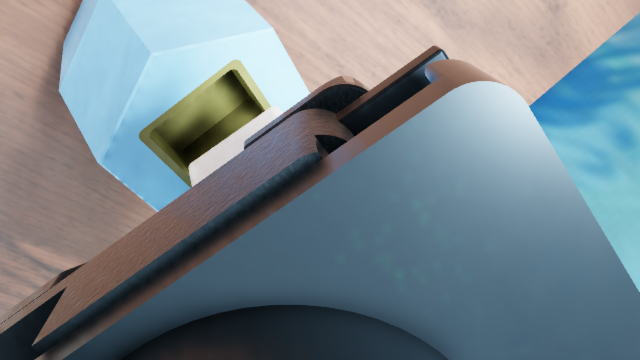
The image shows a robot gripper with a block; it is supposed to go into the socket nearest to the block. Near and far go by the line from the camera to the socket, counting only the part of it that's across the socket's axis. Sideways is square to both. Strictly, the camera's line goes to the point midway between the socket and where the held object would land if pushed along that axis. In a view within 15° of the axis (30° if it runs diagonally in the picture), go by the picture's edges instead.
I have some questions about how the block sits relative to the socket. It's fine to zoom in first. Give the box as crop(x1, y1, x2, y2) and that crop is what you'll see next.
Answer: crop(40, 0, 380, 340)
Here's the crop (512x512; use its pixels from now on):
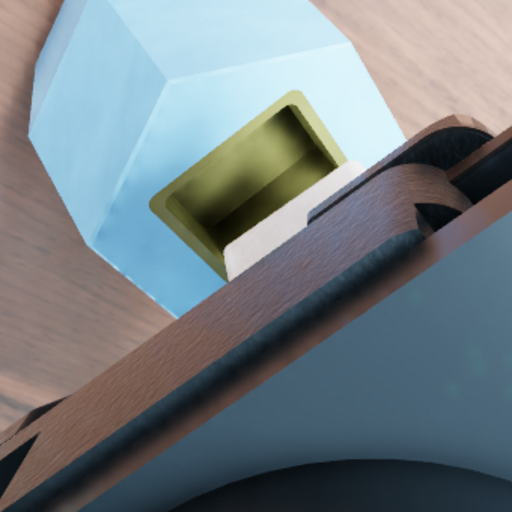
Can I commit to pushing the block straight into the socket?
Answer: Not yet. Tilt the block's back end 12.0° to the right and 12.8° away from the viewer, pivoting on its leading end. Twist it 5.6° clockwise, as seen from its back end. Shift the block 3.9 mm to the left and 2.1 mm toward the viewer. Then slide it straight in.
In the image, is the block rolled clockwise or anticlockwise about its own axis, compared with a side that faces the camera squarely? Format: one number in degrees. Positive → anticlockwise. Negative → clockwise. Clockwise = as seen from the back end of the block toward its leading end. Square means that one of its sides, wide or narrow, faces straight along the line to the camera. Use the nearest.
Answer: 19.8
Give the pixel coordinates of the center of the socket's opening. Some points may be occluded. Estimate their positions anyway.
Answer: (265, 196)
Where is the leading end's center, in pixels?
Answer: (332, 251)
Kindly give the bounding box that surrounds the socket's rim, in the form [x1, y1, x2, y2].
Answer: [160, 100, 356, 282]
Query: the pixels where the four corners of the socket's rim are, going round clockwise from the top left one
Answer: (160, 202), (292, 100), (356, 191), (241, 282)
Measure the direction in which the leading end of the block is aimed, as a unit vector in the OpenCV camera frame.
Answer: [-0.27, -0.61, 0.74]
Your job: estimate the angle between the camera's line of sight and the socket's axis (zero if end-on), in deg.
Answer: 45.1
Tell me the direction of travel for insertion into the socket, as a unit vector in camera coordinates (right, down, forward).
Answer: [-0.53, -0.62, 0.58]
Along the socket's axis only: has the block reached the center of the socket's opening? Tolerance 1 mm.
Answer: No
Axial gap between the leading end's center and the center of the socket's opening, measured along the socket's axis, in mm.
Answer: 20.1 mm
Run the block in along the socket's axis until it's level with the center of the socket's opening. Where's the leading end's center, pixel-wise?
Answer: (285, 191)
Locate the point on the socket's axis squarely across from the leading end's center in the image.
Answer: (311, 257)
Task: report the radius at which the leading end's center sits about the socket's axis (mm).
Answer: 4.4
